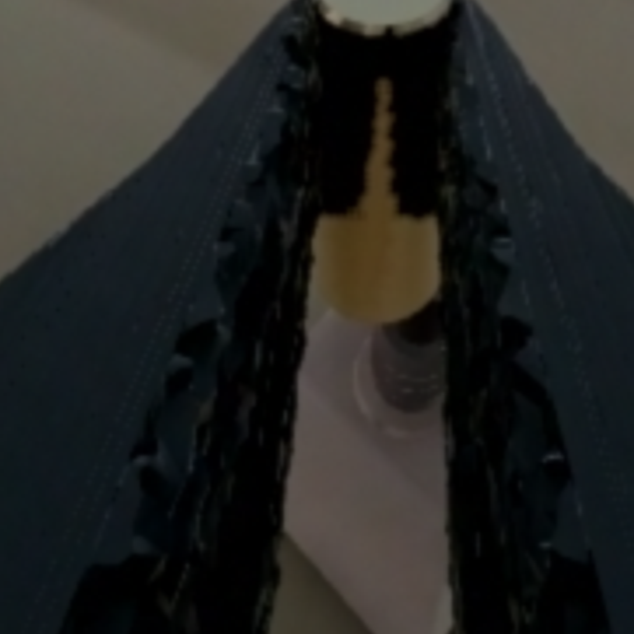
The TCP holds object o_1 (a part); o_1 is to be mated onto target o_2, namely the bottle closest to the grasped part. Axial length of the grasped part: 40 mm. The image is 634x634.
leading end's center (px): [378, 259]
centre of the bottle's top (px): [419, 319]
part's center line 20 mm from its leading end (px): [380, 131]
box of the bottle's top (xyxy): [379, 281, 459, 360]
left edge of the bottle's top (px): [379, 311]
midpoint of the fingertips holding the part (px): [383, 30]
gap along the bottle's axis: 10 mm
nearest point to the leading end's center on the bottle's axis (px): [429, 261]
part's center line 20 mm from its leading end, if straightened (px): [396, 131]
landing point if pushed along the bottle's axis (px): [370, 317]
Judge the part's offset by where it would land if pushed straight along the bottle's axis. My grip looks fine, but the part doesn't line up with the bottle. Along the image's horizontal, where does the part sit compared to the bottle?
To the left of it.
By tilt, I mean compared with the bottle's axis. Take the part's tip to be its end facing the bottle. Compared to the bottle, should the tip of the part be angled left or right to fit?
Left.
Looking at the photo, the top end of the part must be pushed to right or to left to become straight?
right
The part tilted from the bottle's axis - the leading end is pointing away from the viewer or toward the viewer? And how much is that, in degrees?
away, 1°
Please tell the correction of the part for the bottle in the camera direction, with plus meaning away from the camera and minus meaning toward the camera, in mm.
+1 mm
